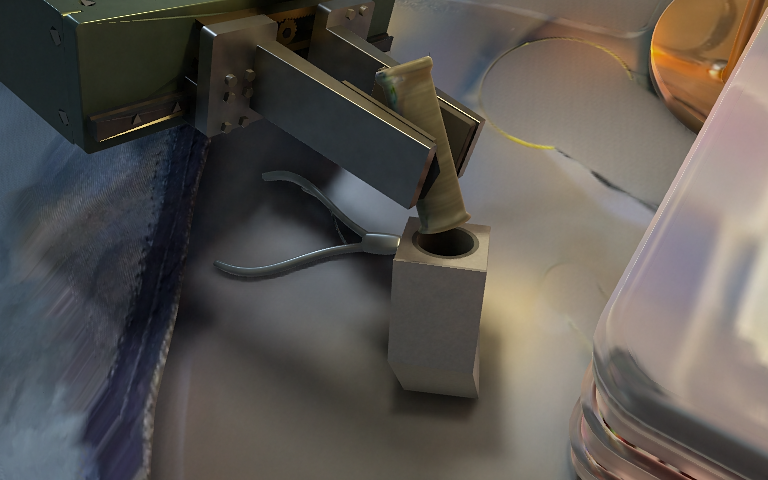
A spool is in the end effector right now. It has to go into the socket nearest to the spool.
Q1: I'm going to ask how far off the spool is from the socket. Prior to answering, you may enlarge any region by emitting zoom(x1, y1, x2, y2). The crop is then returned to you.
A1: zoom(350, 30, 660, 340)
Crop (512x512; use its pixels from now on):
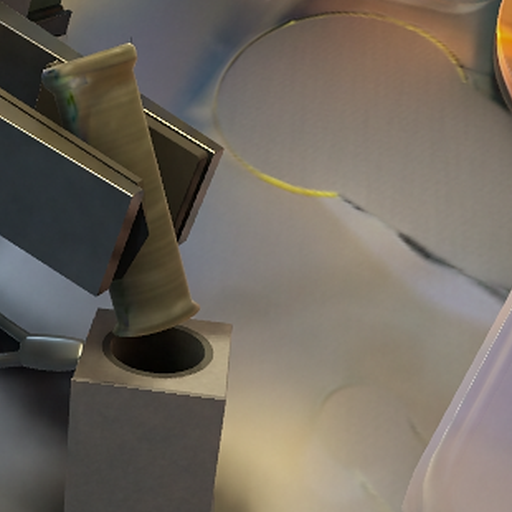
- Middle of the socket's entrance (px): [157, 348]
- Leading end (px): [156, 318]
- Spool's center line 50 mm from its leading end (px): [89, 82]
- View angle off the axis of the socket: 62°
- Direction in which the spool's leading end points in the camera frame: [0.29, 0.92, 0.25]
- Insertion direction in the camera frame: [-0.04, 0.88, 0.47]
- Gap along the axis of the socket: 8.3 mm
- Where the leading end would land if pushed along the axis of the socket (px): [153, 353]
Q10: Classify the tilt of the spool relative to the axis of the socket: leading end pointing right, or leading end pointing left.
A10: Right
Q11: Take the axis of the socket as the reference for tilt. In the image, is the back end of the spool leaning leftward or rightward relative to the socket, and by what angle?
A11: Leftward, 21°
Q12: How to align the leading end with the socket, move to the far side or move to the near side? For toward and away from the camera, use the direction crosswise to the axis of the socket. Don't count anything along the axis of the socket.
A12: Far side
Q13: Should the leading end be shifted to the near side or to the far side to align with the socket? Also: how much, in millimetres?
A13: Far side, 2.7 mm
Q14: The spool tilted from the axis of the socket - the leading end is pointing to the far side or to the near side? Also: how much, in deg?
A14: Near side, 10°
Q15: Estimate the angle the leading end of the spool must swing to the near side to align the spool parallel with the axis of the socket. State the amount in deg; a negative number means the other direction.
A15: -10
